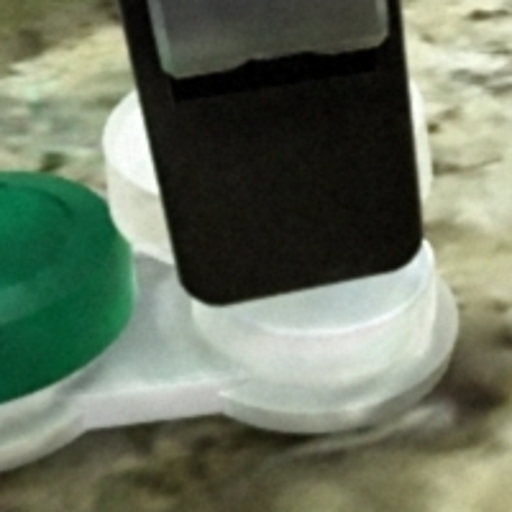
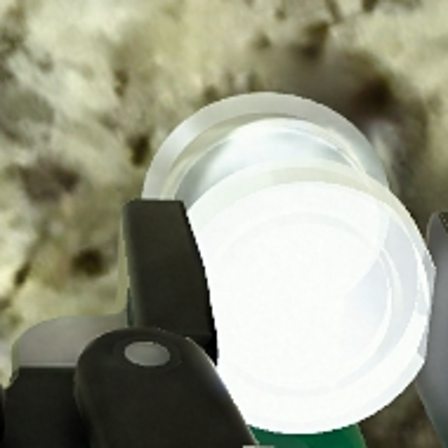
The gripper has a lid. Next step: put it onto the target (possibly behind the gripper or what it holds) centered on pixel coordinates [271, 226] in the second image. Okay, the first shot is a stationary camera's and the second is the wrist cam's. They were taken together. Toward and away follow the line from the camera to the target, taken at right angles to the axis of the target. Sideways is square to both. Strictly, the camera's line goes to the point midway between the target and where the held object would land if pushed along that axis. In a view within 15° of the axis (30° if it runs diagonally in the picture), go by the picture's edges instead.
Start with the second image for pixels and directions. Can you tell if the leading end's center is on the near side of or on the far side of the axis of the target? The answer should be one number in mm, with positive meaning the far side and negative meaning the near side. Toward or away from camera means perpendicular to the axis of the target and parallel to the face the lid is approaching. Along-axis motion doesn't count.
4.4
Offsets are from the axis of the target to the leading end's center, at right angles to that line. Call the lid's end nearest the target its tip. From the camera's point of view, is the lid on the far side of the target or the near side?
The far side
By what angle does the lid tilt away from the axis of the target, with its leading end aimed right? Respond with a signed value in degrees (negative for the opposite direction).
0
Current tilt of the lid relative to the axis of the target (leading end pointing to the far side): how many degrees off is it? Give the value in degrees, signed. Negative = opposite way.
-4
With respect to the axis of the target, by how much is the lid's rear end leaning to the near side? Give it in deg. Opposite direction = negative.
-4
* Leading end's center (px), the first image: (272, 180)
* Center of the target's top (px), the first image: (311, 258)
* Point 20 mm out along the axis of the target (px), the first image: (306, 88)
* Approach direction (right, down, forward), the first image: [-0.01, 0.90, 0.43]
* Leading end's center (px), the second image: (294, 285)
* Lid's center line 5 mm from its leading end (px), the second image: (300, 302)
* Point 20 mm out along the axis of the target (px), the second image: (290, 277)
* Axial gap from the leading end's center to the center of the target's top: 11.0 mm
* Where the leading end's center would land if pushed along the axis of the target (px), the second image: (283, 257)
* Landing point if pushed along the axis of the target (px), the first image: (276, 272)
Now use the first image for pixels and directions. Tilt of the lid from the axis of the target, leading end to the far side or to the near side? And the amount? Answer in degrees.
2 degrees to the far side
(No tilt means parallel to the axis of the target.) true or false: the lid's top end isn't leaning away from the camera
true
